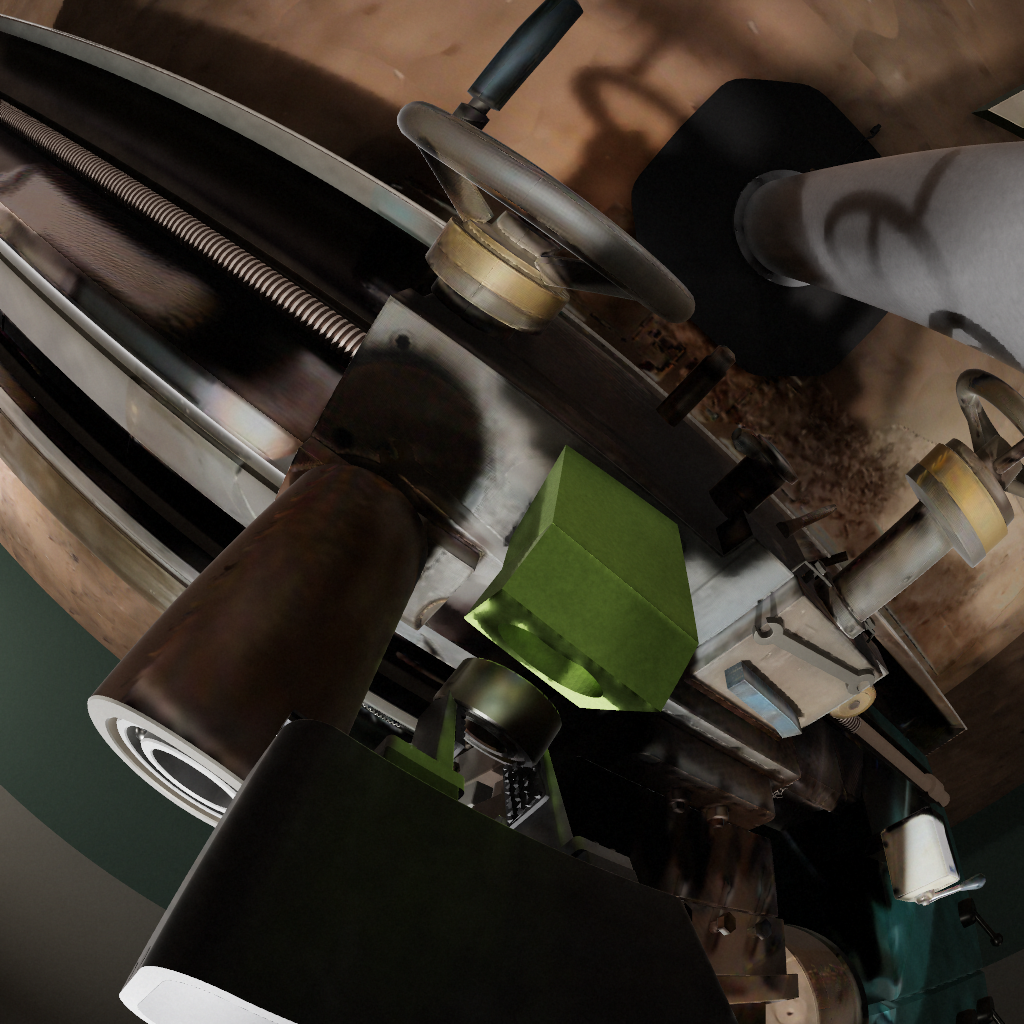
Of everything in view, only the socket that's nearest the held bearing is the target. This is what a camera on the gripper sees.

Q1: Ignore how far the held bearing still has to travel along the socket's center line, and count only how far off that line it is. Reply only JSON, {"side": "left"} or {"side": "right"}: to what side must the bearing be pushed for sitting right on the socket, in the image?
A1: {"side": "right"}

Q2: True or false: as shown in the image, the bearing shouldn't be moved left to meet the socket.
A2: True

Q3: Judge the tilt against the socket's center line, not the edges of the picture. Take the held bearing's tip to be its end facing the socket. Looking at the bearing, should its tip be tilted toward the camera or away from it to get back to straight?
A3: toward

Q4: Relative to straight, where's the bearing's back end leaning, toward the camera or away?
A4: It's leaning toward the camera.
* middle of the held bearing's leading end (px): (511, 695)
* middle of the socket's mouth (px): (549, 662)
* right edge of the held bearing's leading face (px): (560, 728)

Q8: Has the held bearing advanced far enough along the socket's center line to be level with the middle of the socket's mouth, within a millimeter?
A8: no
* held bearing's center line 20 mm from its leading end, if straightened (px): (482, 733)
